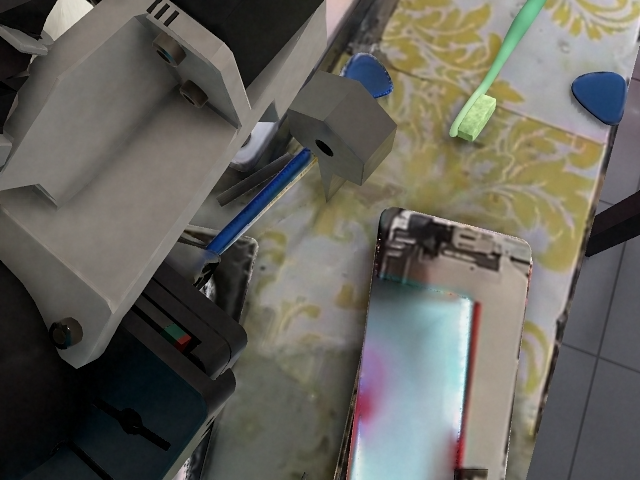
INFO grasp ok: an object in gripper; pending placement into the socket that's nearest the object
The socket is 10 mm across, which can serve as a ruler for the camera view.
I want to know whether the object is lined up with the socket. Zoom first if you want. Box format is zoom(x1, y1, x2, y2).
zoom(260, 100, 370, 210)
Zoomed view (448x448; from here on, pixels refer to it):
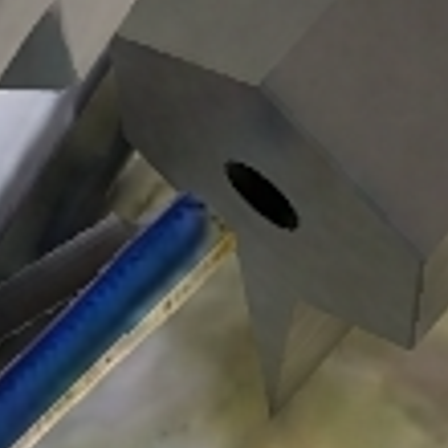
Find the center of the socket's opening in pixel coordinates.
(262, 195)
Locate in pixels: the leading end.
(208, 220)
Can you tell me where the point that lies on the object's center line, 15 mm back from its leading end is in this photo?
(109, 318)
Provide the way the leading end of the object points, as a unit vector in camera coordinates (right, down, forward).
[0.68, -0.70, 0.20]
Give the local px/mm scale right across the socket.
9.7
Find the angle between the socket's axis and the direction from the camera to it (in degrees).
71
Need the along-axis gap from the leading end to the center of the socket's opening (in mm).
5
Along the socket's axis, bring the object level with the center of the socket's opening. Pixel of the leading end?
(240, 185)
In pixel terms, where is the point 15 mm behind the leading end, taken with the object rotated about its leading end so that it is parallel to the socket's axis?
(115, 324)
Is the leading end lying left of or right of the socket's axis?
left
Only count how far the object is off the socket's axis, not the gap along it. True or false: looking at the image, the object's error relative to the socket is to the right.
False
